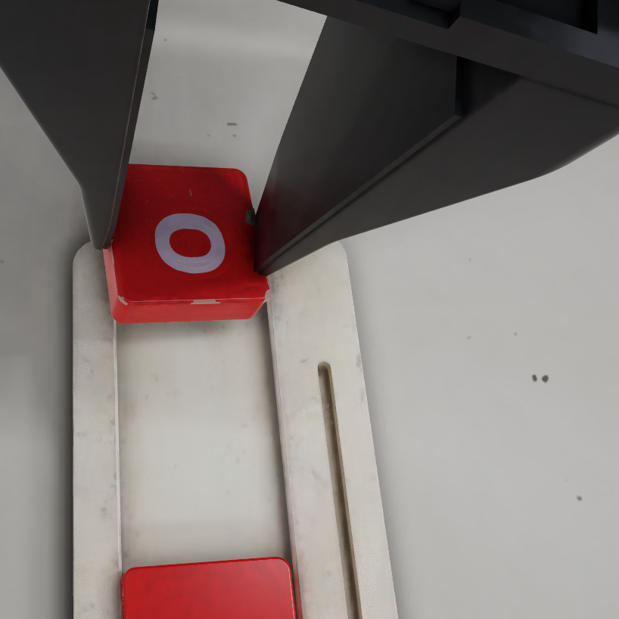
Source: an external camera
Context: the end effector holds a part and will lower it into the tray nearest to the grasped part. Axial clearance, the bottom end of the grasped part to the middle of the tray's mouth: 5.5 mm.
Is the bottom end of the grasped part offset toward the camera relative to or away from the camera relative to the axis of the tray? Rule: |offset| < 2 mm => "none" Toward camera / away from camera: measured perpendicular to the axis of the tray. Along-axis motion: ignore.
Away

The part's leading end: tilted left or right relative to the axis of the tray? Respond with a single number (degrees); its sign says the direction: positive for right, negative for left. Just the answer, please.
-12.9

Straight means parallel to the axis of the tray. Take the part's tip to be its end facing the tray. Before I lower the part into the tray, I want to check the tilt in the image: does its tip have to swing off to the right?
Yes

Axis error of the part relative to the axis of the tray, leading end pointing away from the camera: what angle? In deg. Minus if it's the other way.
-1.8

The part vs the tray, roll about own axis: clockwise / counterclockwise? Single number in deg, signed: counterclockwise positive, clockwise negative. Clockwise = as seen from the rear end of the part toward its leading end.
+5.7

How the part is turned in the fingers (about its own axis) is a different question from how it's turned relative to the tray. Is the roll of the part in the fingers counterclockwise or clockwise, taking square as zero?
Counterclockwise

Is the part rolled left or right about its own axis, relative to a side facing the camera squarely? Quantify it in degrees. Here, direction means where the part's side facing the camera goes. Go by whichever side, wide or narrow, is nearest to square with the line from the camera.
Right, 29.9°
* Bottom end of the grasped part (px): [176, 254]
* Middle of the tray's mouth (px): [199, 402]
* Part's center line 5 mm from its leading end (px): [182, 242]
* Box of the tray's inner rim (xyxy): [112, 252, 298, 580]
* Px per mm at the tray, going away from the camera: 4.6
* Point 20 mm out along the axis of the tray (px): [203, 369]
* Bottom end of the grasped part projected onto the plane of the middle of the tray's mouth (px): [176, 266]
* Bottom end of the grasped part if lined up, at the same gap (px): [200, 394]
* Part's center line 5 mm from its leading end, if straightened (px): [176, 242]
